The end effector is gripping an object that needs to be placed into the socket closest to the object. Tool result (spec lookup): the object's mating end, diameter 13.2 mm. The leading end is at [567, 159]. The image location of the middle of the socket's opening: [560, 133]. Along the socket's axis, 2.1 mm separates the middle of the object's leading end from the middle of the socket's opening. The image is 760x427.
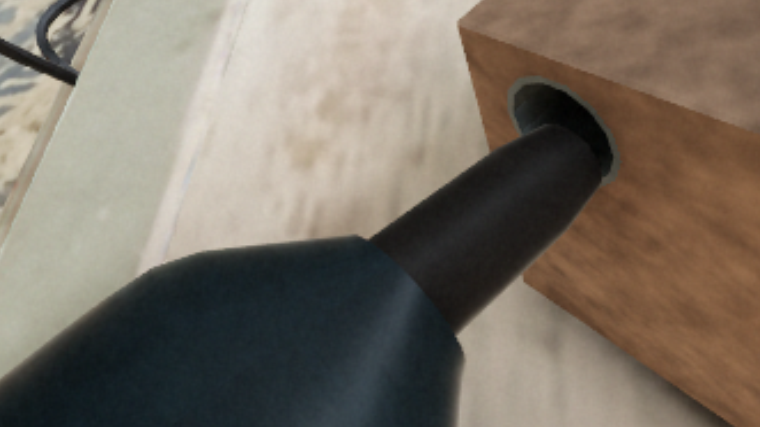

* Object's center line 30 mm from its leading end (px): [375, 315]
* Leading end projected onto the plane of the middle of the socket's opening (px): [579, 148]
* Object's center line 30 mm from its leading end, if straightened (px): [383, 328]
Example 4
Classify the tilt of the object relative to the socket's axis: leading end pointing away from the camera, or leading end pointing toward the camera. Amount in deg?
Away, 4°
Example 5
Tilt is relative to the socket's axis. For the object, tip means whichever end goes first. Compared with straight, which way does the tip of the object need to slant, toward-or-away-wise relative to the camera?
Toward the camera
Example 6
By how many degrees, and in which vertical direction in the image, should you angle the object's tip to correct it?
3° up
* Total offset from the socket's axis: 2.9 mm
